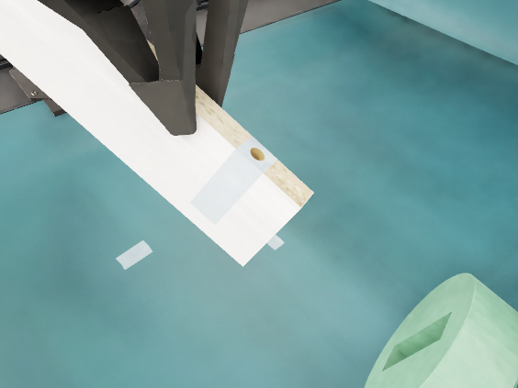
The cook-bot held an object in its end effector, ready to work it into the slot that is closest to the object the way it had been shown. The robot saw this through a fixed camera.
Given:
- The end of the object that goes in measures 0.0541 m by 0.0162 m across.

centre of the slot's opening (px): (415, 343)
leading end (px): (277, 230)
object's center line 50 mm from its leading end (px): (202, 163)
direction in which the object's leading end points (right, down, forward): [0.73, 0.68, 0.11]
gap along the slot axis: 92.5 mm
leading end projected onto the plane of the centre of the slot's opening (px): (417, 341)
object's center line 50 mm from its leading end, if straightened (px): (199, 168)
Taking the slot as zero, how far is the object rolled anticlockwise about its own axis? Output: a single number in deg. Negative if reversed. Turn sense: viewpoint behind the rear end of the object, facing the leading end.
14
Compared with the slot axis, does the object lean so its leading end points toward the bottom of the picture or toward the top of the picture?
down
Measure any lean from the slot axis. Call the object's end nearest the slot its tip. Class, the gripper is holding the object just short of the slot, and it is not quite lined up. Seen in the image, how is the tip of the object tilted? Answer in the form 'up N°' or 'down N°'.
down 3°
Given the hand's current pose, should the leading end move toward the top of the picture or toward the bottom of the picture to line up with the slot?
down
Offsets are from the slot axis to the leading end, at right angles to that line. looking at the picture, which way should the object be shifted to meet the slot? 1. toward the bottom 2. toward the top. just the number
1
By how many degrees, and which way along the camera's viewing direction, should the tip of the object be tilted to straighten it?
3° toward the camera
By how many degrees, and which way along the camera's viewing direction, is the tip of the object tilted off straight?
3° away from the camera
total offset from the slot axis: 1.7 mm
